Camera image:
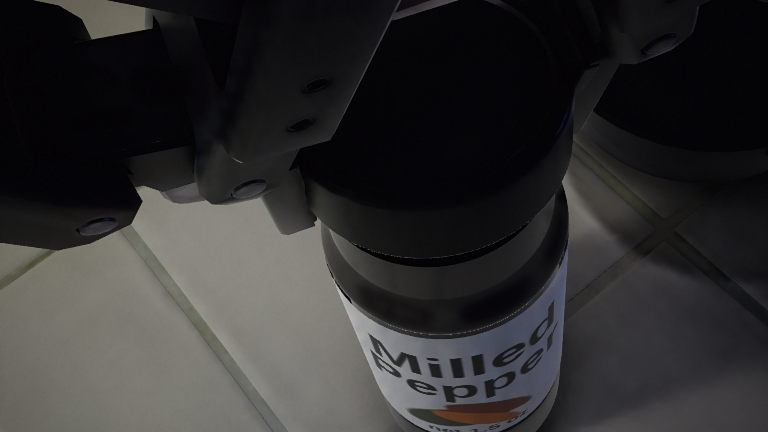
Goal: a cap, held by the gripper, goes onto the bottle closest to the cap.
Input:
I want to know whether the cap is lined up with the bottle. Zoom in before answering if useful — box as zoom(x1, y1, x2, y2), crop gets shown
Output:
zoom(290, 0, 670, 380)
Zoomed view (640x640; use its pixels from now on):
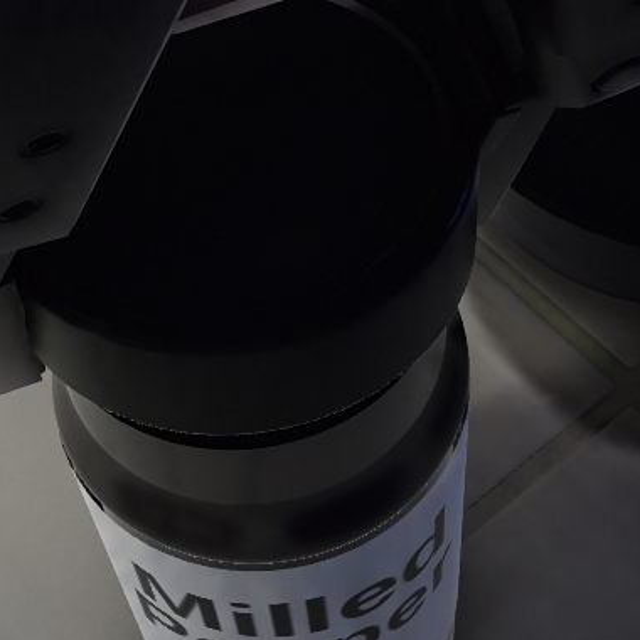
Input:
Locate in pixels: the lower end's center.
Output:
(235, 236)
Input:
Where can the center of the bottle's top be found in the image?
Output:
(239, 264)
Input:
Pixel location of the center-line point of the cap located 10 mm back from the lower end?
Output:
(225, 166)
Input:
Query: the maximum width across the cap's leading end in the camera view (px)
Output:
473 px
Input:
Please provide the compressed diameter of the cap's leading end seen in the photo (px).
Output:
370 px
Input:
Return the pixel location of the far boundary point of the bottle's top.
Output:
(211, 101)
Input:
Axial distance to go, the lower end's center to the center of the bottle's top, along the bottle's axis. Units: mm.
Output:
4 mm
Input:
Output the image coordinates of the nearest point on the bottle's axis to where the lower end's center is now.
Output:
(235, 240)
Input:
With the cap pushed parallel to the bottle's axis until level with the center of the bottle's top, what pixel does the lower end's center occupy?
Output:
(240, 259)
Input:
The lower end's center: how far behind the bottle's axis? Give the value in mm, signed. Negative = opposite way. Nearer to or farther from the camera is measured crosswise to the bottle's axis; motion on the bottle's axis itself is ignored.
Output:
1
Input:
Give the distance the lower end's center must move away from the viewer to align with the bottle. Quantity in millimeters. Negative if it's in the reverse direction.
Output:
-1
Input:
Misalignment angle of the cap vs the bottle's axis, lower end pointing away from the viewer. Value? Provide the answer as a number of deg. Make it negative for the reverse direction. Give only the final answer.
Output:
-5.6
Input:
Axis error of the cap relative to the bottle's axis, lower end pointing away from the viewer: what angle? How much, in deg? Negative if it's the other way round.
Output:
-5.6
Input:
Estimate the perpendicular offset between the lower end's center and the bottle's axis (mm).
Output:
1 mm
